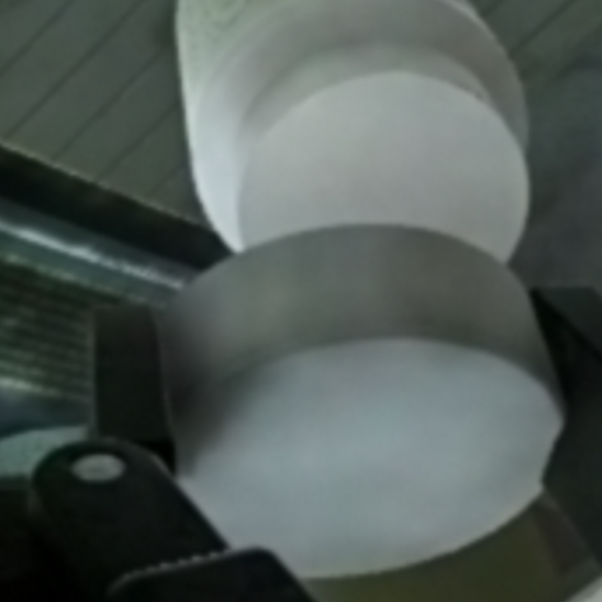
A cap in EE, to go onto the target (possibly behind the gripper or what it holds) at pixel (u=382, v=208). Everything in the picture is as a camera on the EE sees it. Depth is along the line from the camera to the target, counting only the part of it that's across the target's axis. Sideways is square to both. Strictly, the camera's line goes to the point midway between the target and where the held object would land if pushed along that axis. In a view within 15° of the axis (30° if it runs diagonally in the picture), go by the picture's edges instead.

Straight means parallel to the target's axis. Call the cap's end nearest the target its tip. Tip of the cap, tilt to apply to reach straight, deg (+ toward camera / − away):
-20°

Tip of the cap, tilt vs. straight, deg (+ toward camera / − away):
20°

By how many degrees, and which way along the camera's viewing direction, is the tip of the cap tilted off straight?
20° toward the camera

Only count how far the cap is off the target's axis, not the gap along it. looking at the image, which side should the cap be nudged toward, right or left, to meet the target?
right

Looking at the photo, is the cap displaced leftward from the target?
Yes
